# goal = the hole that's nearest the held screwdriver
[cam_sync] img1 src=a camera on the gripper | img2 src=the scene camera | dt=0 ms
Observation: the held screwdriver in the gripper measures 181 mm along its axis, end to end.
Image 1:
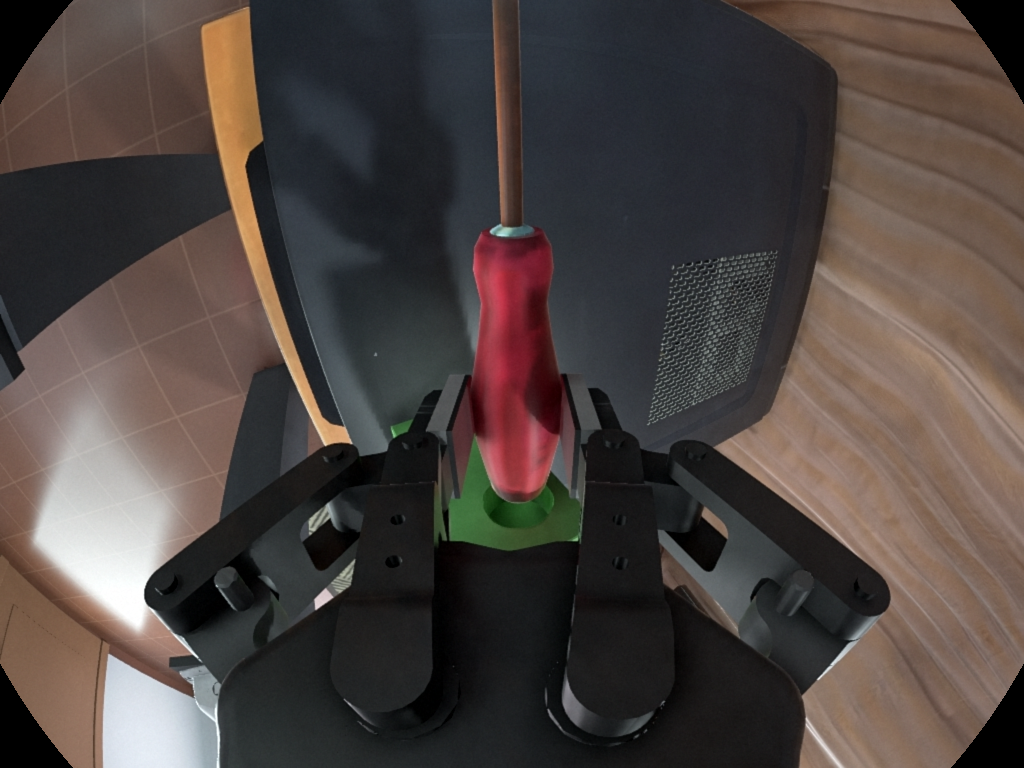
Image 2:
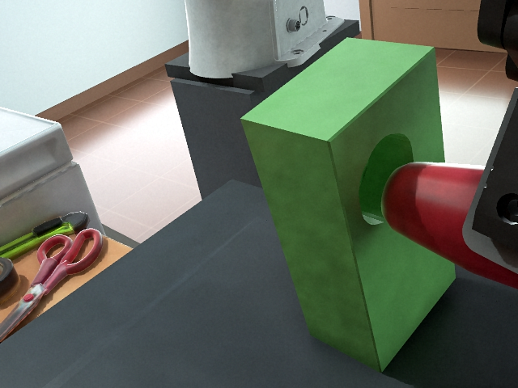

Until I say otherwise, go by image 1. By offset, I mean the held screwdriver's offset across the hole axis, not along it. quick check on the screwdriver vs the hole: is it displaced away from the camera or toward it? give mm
away from the camera, 3 mm
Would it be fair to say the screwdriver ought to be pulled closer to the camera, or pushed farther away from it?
pulled
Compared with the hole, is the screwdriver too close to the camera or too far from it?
Too far
